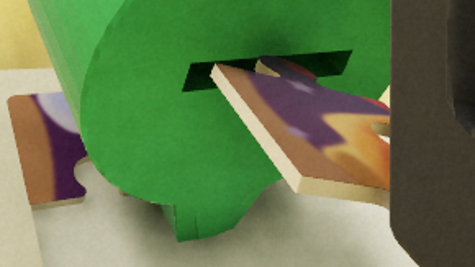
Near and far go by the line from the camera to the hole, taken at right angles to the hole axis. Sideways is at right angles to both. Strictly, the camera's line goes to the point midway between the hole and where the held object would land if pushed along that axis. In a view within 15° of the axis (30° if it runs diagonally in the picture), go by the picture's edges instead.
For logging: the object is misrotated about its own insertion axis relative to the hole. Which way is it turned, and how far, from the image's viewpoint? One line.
clockwise 11 degrees
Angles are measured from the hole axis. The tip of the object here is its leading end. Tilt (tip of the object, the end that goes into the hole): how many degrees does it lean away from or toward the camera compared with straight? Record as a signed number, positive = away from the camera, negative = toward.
20°
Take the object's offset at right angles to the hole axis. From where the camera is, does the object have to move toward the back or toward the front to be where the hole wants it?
back
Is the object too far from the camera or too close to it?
Too close to the camera, by 3.3 mm.
